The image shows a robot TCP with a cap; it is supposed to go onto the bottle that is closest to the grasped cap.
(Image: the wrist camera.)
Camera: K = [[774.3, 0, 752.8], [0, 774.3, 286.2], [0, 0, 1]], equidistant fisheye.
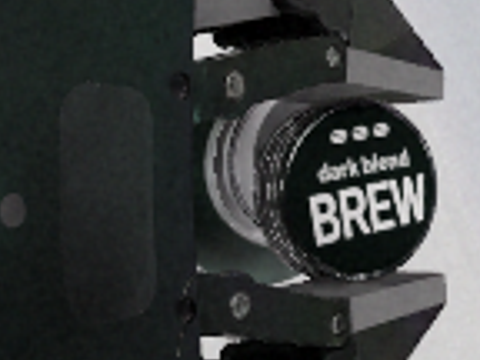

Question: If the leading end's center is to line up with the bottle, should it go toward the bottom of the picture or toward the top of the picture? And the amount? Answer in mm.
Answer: Up, 8 mm
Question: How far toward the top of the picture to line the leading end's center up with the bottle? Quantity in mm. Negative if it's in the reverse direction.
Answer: 8
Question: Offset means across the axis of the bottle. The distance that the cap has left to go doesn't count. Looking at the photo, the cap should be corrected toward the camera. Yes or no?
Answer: No
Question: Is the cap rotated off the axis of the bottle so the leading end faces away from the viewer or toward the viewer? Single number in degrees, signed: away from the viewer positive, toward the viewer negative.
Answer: 1
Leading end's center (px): [330, 191]
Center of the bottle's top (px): [320, 157]
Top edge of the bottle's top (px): [315, 83]
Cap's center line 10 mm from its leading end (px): [348, 190]
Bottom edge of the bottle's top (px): [327, 230]
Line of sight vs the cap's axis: 23 degrees
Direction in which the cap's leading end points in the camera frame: [-0.81, -0.08, 0.58]
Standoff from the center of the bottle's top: 10 mm
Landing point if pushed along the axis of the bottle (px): [314, 192]
